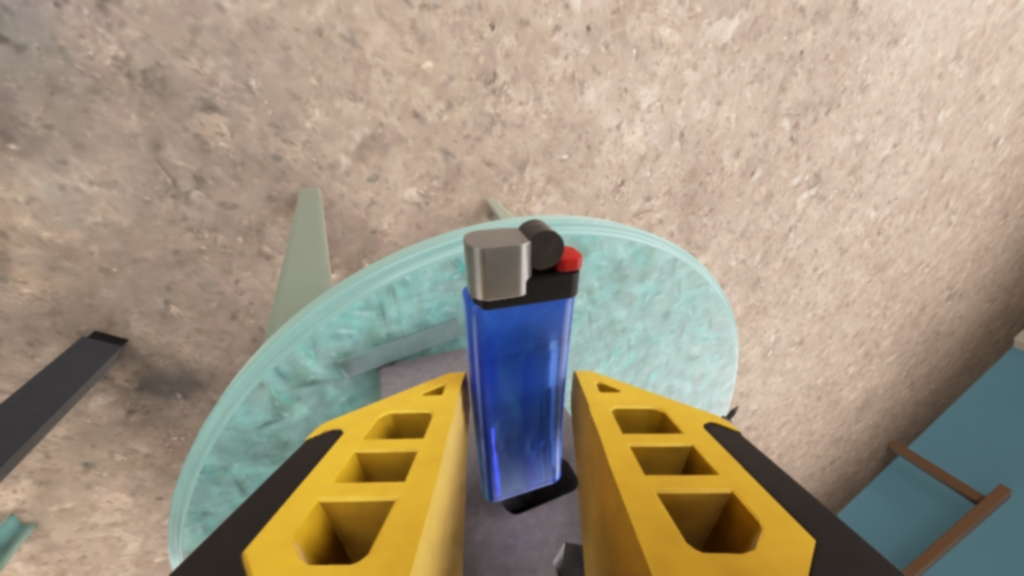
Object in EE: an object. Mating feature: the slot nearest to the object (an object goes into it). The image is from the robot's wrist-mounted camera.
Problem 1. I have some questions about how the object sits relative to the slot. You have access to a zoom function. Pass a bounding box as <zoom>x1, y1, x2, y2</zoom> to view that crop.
<zoom>260, 86, 750, 576</zoom>
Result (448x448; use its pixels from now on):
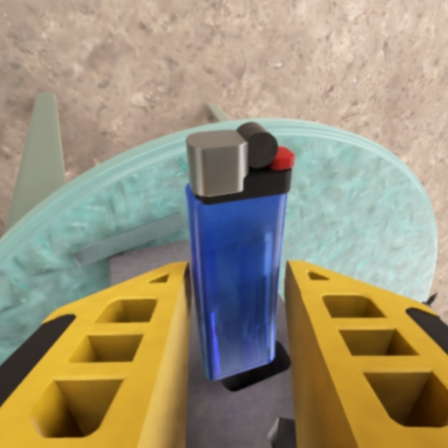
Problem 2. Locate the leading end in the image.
[238, 358]
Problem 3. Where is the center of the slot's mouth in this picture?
[254, 364]
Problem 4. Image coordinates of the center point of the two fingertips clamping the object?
[238, 270]
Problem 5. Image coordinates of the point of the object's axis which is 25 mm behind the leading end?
[238, 306]
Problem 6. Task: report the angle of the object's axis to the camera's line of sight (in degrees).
33
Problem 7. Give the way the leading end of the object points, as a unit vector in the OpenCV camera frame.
[0.00, 0.88, 0.47]
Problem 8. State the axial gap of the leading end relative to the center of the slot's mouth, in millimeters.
12.6
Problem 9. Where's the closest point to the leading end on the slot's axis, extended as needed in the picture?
[256, 342]
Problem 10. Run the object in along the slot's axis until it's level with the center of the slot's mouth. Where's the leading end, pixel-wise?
[237, 381]
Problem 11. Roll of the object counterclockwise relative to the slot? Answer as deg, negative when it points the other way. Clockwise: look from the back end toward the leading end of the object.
-5
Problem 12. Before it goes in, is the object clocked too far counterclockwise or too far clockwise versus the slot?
clockwise
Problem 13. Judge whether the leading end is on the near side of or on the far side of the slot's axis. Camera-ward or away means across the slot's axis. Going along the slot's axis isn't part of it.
near side
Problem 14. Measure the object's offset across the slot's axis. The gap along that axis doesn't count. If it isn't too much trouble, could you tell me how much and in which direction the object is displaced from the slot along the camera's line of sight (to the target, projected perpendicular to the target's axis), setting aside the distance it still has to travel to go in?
6.8 mm toward the camera
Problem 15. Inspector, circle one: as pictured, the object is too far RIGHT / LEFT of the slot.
Left
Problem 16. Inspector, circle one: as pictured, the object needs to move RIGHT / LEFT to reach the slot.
Right
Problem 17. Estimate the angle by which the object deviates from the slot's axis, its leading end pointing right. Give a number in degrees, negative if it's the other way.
0
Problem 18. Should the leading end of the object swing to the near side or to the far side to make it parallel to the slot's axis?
near side
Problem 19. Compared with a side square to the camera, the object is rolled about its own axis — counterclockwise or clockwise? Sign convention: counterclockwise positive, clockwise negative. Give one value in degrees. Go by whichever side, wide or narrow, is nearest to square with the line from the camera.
17
